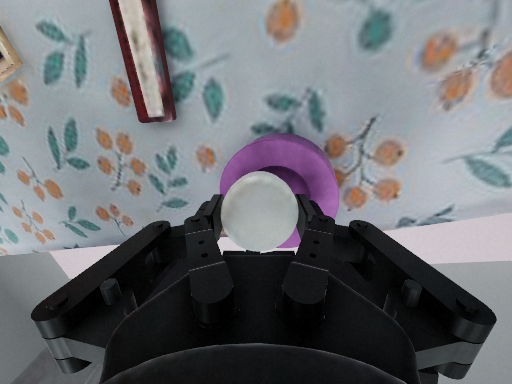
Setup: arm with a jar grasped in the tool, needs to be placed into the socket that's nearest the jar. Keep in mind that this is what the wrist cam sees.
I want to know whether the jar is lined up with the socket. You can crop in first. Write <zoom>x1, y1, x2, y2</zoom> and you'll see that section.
<zoom>170, 120, 350, 300</zoom>
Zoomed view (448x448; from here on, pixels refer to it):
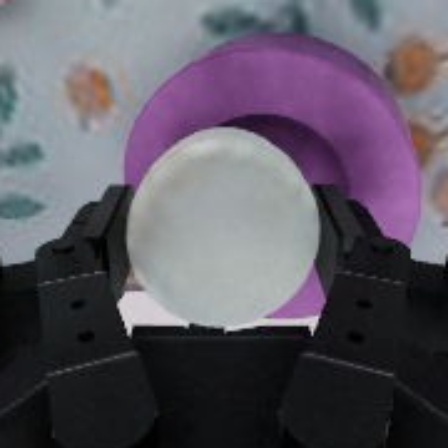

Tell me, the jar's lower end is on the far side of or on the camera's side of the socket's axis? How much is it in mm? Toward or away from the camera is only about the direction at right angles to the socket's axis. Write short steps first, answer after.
Leading end at (221, 204), socket at (261, 199)
Gap along the axis ≈ 6.9 mm
Pushed straight in, it lands at (226, 195)
Its miss has a component of 10.9 px away from the camera
Scale that way ≈ 2.59 px/mm
Offset = 10.9 / 2.59 = 4.2 mm
Answer: 4.2 mm to the far side

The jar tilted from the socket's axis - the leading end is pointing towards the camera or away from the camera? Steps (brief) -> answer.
If it were straight, the jar would be seen about 30° from end-on
It's seen about 19° from end-on
Its rear end leans 30 - 19 = 11° towards the camera, so its leading end points away from the camera
Answer: away

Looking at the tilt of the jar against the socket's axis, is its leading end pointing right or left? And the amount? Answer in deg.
9 deg left
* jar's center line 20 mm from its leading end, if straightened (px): (206, 234)
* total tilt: 15 deg
